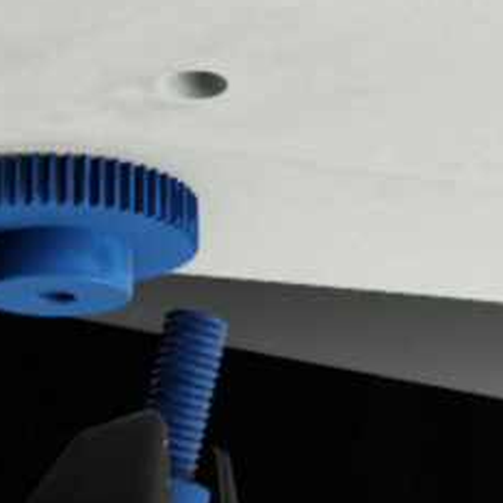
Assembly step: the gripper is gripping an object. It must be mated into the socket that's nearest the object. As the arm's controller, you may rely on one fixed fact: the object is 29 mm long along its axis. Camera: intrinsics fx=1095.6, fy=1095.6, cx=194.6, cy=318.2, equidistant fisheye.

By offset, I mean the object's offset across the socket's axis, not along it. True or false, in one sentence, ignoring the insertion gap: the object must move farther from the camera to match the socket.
True, it must move farther from the camera.
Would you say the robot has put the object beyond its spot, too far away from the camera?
No
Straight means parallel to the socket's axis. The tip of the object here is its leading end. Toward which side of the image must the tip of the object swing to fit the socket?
Left
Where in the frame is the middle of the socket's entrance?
(195, 86)
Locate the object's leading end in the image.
(197, 319)
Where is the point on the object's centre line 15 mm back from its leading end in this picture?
(169, 435)
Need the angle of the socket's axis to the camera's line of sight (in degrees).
64°
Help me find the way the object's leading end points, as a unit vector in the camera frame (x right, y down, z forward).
[0.23, -0.95, 0.23]
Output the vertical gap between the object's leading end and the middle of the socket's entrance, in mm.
34.6 mm
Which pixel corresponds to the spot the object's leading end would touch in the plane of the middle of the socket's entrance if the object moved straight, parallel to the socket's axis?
(193, 70)
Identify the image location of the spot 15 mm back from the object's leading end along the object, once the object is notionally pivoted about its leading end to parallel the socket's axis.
(199, 438)
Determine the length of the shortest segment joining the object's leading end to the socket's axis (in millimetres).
4.9 mm
